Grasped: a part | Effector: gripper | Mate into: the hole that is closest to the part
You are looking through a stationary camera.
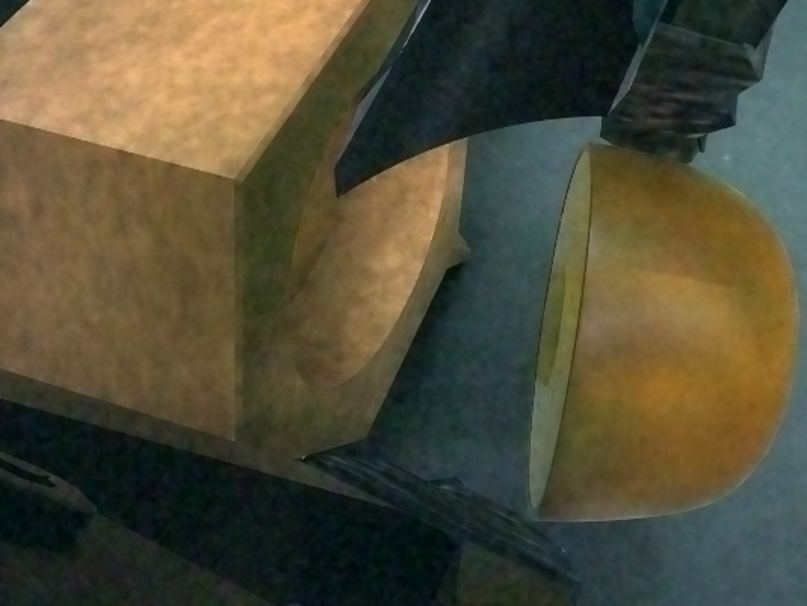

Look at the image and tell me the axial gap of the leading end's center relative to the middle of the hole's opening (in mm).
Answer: 32.0 mm
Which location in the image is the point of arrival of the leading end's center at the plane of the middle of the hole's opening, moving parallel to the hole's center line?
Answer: (314, 258)
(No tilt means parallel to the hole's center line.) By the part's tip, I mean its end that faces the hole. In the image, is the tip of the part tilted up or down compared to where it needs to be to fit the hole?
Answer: down
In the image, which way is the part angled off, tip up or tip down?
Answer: Tip down
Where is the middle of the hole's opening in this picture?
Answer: (380, 224)
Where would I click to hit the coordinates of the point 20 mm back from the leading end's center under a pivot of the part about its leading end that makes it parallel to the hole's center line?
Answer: (706, 365)
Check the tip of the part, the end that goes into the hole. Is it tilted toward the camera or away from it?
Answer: Toward the camera
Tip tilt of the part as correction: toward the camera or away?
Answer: As correction, the tip should be tilted 16° away from the camera.
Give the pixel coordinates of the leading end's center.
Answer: (547, 321)
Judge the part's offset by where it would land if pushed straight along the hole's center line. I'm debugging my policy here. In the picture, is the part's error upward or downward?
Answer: Downward
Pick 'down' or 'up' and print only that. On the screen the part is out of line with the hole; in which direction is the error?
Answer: down
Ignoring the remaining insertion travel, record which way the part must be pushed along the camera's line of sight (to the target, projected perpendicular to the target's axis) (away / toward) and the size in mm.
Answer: Away, 17.9 mm
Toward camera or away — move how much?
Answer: 17.9 mm away from the camera.
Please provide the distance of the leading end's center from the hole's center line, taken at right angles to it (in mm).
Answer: 19.2 mm
